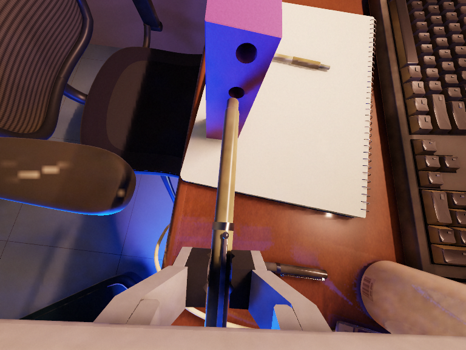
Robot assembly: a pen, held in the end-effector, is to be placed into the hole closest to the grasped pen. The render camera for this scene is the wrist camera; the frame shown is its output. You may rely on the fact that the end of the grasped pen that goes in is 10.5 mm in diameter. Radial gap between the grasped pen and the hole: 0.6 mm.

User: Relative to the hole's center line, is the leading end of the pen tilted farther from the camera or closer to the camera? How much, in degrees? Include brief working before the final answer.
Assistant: If it were straight, the pen would be seen about 53° from end-on
It's seen about 46° from end-on
Its rear end leans 53 - 46 = 7° closer to the camera, so its leading end points farther from the camera
Answer: farther, 7°
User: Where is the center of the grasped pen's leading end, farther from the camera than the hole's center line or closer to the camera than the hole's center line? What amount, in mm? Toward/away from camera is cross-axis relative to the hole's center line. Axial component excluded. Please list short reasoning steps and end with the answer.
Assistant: Leading end at [232, 101], hole at [236, 92]
Gap along the axis ≈ 4.5 mm
Pushed straight in, it lands at [233, 96]
Its miss has a component of 3.8 px farther from the camera
Scale that way ≈ 0.96 px/mm
Offset = 3.8 / 0.96 = 4.0 mm
Answer: farther, 4.0 mm
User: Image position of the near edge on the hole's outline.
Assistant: [237, 86]
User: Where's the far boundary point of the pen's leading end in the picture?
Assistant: [232, 106]
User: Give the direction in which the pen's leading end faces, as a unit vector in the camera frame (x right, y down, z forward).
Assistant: [0.06, -0.94, 0.34]
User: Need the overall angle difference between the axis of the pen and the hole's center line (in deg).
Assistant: 7°
